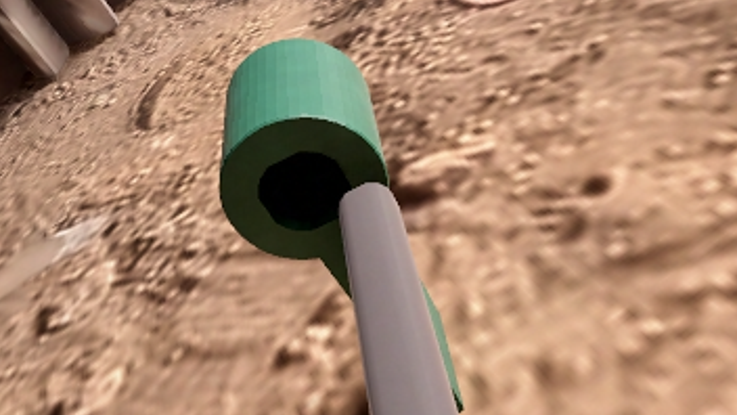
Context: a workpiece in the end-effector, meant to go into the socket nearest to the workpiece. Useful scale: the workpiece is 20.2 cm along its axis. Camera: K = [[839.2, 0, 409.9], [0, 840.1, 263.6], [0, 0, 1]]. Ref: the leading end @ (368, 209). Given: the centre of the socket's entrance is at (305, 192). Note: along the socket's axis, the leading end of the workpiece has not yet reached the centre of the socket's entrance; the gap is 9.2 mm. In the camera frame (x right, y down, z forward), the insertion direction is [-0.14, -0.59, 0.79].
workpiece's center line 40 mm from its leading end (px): (402, 361)
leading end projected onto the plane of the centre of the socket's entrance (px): (363, 180)
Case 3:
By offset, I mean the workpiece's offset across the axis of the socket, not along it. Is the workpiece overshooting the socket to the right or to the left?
right
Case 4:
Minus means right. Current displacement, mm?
-10 mm
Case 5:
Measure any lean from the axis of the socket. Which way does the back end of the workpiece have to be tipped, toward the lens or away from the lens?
Away from the lens
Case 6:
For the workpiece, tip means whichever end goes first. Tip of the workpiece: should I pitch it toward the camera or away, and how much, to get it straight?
Toward, 5°
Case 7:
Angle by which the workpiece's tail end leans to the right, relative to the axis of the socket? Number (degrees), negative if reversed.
1
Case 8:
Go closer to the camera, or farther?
Farther.
